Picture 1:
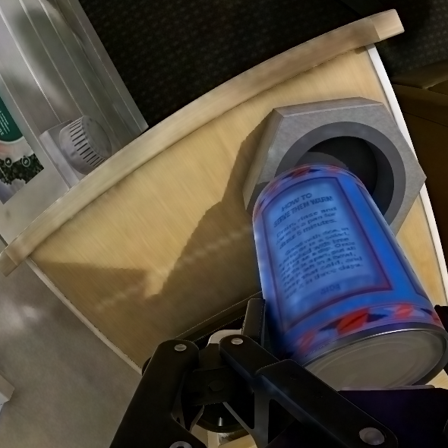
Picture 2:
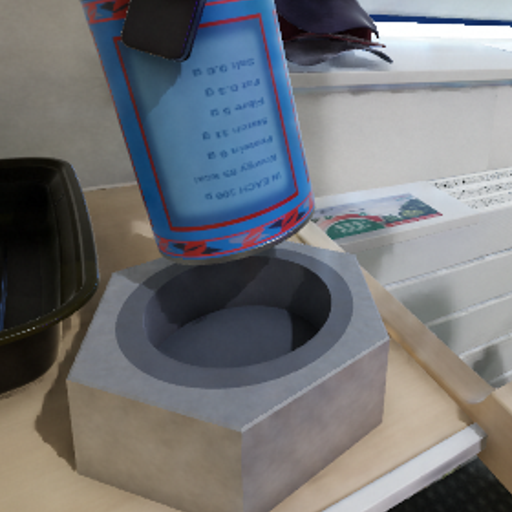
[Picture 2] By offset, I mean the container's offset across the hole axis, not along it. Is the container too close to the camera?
No.
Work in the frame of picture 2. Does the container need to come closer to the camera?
Yes.
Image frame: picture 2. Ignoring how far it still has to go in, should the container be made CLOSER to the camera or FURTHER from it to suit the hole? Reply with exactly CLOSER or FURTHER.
CLOSER
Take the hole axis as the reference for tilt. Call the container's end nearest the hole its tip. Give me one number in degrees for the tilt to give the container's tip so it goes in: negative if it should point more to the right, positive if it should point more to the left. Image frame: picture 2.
+12.4°
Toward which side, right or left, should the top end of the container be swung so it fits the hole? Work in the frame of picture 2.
right
